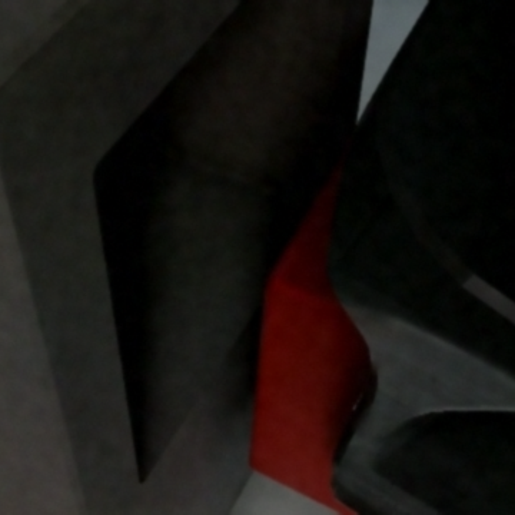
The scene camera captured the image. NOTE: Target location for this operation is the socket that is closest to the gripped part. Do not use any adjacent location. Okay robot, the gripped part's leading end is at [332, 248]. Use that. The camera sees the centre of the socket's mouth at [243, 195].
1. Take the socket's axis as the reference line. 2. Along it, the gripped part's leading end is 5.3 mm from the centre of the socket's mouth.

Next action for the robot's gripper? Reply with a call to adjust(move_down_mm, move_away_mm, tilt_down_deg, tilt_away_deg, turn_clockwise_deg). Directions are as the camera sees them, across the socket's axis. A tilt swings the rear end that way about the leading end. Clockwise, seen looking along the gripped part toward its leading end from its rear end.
adjust(-2.3, -28.3, -2, -3, 4)
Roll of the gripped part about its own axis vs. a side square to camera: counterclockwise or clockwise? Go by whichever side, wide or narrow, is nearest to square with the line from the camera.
Clockwise
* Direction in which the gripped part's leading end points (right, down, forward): [-0.86, -0.38, 0.34]
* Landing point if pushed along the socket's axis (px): [297, 234]
